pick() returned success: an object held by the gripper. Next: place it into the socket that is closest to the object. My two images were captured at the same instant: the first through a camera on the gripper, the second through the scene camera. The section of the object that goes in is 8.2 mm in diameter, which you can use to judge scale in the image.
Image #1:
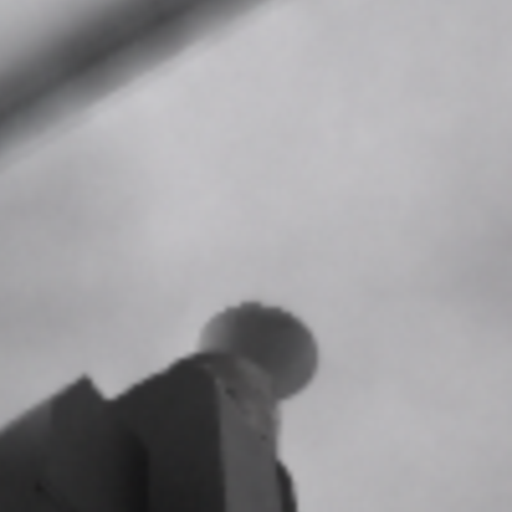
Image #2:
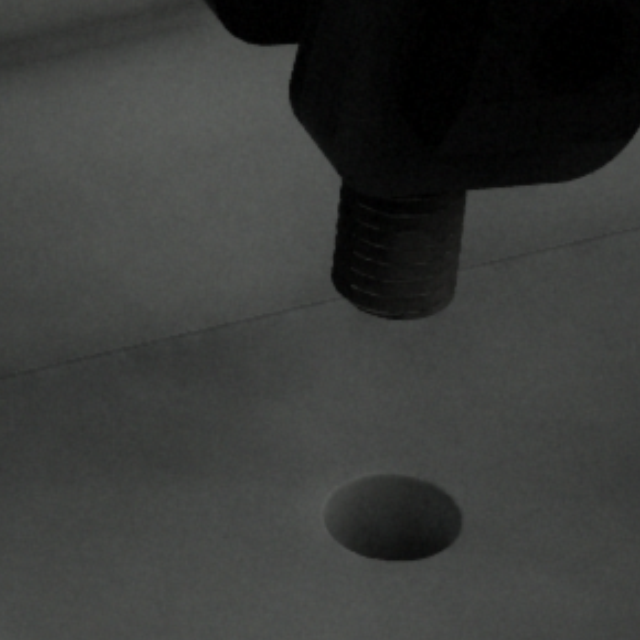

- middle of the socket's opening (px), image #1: (255, 355)
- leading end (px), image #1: (215, 403)
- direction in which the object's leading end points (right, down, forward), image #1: [0.08, -0.42, 0.90]
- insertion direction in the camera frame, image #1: [0.10, -0.45, 0.89]
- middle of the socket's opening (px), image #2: (392, 516)
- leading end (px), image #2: (392, 286)
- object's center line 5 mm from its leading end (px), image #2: (399, 223)
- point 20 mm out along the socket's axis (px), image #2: (412, 274)
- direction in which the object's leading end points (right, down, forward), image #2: [-0.06, 0.81, 0.58]
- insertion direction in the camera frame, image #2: [-0.03, 0.79, 0.61]
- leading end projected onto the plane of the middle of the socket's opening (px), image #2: (379, 451)
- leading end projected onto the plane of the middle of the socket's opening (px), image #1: (230, 280)
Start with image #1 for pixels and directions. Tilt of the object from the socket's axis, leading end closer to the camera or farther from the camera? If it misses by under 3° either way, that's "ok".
ok
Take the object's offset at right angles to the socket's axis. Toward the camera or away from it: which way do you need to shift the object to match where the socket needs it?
Away
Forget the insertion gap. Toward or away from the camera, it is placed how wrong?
Too much toward the camera
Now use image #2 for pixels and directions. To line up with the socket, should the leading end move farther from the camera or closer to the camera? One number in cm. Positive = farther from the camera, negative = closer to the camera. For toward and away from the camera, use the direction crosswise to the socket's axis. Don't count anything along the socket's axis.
-0.7
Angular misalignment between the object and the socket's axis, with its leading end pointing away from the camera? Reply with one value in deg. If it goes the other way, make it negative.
-2
